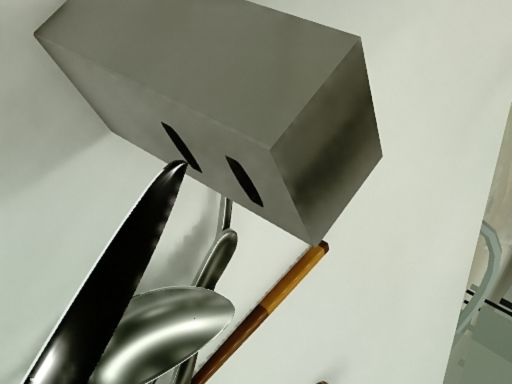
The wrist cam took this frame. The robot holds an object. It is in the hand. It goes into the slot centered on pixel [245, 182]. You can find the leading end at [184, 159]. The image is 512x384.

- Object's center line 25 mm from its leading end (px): [131, 252]
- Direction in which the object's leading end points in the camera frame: [0.43, -0.83, 0.35]
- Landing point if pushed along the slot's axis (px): [199, 142]
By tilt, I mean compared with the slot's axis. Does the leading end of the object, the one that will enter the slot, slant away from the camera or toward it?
away
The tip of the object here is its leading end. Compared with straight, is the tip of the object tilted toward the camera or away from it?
The tip is tilted 6° away from the camera.
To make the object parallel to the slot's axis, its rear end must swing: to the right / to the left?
Left
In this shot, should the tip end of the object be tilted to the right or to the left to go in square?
It should be tilted to the right.
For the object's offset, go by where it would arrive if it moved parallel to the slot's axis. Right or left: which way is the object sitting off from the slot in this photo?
left
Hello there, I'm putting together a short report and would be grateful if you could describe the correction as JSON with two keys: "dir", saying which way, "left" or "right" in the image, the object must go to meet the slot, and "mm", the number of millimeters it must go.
{"dir": "right", "mm": 14.7}
